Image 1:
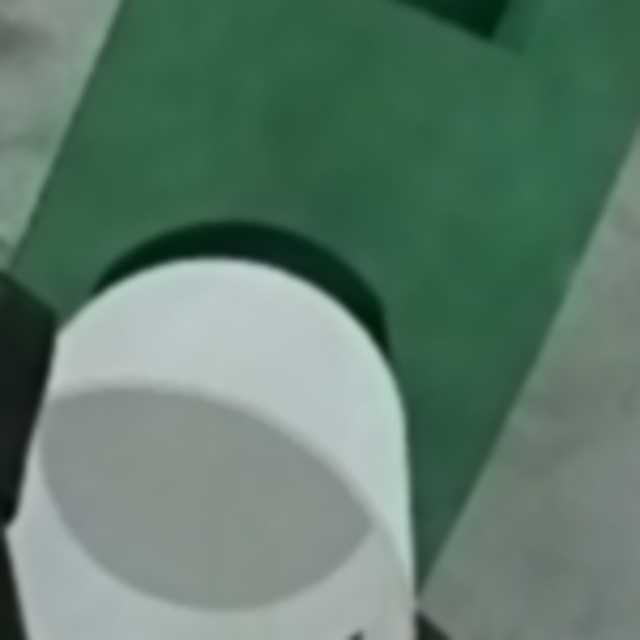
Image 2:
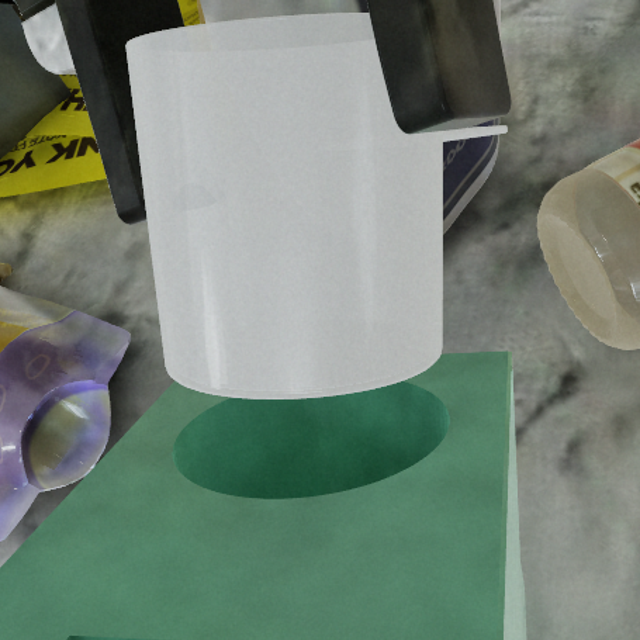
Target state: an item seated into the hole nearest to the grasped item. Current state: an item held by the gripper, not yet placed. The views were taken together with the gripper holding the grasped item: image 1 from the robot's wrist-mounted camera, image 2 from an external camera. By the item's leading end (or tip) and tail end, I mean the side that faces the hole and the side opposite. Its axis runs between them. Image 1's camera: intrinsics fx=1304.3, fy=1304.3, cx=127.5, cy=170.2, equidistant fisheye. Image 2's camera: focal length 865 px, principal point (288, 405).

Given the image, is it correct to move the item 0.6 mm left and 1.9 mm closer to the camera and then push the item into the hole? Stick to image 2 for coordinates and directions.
Not yet. Swing the item's tail end 4.1° left and 4.6° closer to the camera, pivoting on its leading end. Then make that move, and push it straight in.
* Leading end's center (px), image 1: (215, 442)
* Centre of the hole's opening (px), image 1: (226, 404)
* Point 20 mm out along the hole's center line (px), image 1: (220, 448)
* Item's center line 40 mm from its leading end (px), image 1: (159, 591)
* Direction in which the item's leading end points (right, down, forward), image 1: [0.19, -0.14, 0.97]
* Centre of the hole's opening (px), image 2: (309, 428)
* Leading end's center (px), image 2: (303, 359)
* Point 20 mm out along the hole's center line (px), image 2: (293, 313)
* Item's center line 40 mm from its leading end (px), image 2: (287, 99)
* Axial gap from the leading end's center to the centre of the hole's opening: 11.5 mm
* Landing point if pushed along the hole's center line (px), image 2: (312, 423)
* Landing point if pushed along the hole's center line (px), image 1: (219, 418)
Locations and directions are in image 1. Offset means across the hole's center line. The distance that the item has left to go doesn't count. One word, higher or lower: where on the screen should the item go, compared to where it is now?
higher
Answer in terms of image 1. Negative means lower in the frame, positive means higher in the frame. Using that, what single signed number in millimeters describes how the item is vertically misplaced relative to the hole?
-1.8 mm
